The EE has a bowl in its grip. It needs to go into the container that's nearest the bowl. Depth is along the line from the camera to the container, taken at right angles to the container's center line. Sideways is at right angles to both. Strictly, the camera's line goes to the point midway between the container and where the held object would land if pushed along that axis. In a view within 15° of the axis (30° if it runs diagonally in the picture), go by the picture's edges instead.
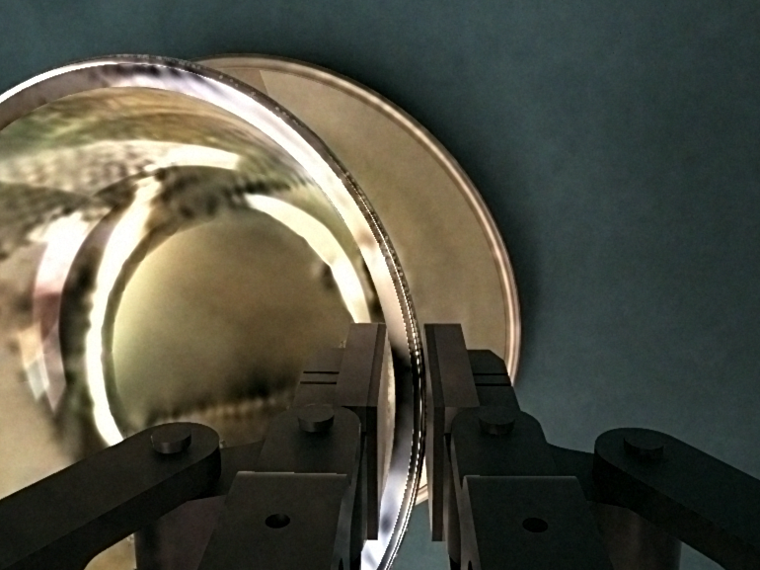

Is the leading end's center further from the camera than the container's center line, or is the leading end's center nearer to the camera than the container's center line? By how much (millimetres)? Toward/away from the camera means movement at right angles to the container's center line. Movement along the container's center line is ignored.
further, 0.9 mm
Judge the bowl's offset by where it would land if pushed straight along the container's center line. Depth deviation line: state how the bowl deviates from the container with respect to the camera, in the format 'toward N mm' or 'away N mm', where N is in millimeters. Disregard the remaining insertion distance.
away 0.9 mm
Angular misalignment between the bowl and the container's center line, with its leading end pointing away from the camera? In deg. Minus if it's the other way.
11.8
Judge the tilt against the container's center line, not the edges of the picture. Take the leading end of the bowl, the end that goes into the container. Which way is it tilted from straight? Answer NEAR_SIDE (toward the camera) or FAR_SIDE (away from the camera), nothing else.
FAR_SIDE
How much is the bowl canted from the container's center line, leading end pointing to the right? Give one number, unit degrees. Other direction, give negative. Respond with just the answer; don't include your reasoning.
15.9
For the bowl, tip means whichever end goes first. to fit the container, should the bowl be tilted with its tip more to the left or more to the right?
left
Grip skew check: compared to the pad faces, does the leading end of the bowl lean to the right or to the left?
right
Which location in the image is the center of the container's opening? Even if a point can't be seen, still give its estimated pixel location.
[264, 312]
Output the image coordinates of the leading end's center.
[225, 355]
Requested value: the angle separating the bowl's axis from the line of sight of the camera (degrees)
31.5°
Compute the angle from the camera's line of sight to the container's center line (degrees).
35.6°
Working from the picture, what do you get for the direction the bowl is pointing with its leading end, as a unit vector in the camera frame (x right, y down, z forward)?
[0.35, 0.00, 0.94]
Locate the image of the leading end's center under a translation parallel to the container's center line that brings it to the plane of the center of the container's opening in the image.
[264, 316]
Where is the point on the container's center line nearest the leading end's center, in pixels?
[225, 351]
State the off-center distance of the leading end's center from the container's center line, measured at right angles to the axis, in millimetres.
1.1 mm
